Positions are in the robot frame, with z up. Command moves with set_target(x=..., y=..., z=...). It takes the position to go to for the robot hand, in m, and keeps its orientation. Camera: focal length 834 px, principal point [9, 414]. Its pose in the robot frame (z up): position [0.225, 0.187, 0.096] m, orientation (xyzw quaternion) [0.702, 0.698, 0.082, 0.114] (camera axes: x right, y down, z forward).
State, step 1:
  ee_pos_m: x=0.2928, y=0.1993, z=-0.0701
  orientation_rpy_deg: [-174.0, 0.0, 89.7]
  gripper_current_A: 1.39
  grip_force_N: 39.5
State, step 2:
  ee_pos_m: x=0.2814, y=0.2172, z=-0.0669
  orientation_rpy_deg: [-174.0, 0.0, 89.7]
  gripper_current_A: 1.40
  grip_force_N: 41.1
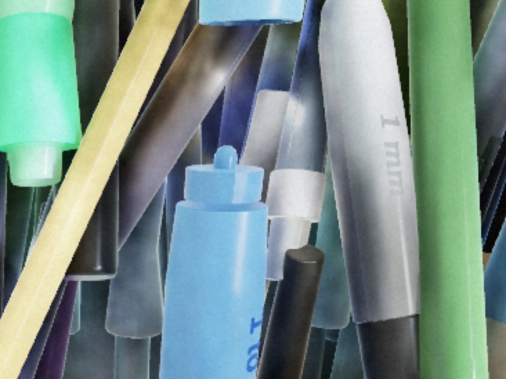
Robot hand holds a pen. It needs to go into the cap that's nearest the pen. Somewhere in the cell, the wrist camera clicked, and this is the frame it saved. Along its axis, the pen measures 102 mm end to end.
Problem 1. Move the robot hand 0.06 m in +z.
set_target(x=0.2814, y=0.2172, z=-0.0069)

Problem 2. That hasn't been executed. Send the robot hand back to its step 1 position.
set_target(x=0.2928, y=0.1993, z=-0.0701)
